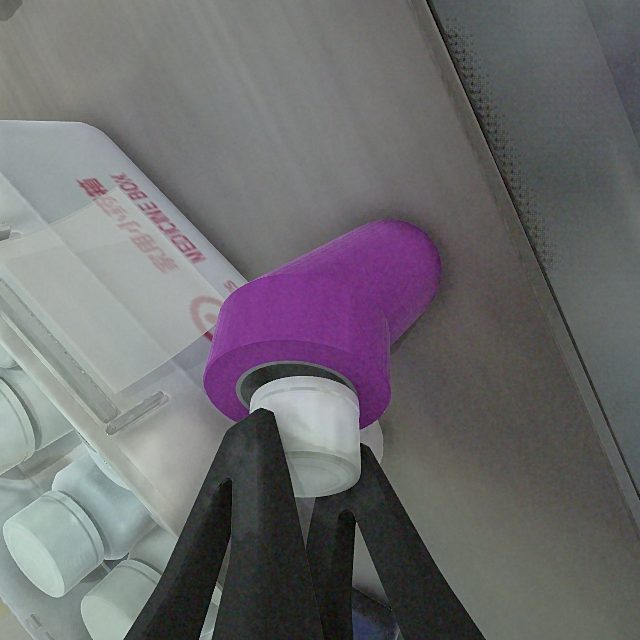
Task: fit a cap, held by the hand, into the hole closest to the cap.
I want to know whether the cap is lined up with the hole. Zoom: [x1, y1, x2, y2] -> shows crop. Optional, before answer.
[240, 310, 470, 540]
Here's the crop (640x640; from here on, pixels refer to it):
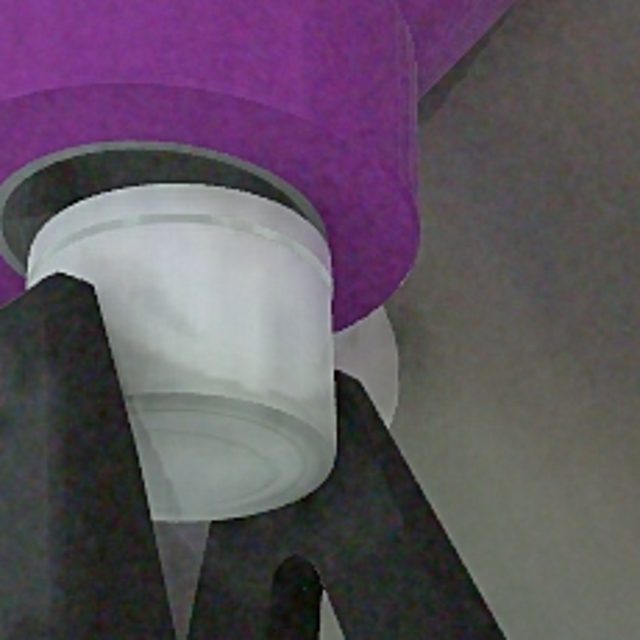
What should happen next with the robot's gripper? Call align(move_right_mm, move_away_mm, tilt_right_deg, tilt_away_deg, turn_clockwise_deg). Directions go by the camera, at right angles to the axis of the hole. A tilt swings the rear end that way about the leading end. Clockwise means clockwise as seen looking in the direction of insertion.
align(-2.2, -1.9, -3, 0, 0)
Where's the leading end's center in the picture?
(180, 267)
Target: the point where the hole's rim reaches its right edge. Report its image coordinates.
(313, 254)
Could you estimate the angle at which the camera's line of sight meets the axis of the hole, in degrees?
59
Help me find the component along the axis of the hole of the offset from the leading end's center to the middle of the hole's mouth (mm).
1
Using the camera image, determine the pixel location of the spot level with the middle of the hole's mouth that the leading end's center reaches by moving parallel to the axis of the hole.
(181, 253)
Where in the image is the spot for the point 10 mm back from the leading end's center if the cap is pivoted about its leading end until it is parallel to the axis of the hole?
(170, 372)
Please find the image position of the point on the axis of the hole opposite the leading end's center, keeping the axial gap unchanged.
(156, 253)
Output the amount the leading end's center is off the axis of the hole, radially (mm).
3
